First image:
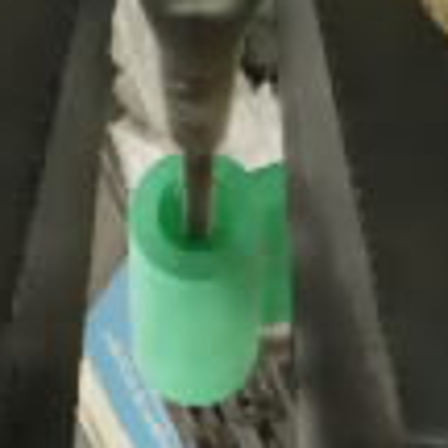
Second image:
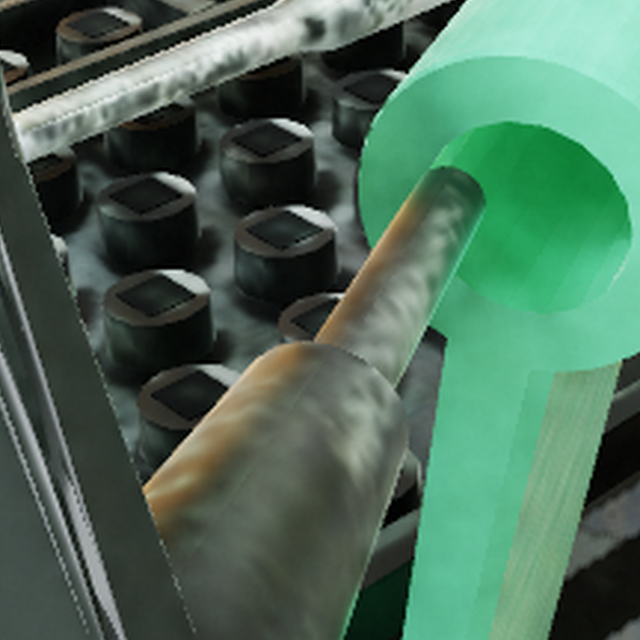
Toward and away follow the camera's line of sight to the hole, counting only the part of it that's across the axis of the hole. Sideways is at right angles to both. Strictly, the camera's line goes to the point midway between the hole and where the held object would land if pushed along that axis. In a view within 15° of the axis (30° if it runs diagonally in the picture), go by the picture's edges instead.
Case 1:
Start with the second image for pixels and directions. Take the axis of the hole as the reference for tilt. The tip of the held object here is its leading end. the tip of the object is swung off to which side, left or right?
left

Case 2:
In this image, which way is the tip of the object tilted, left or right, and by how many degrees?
Left, 3 degrees

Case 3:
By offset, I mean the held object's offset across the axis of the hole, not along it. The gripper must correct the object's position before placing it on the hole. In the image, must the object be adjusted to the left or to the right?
To the right

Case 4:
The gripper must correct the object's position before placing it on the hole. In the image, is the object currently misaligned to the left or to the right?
To the left

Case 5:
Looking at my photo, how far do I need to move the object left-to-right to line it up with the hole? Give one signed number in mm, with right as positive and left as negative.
+4.5 mm
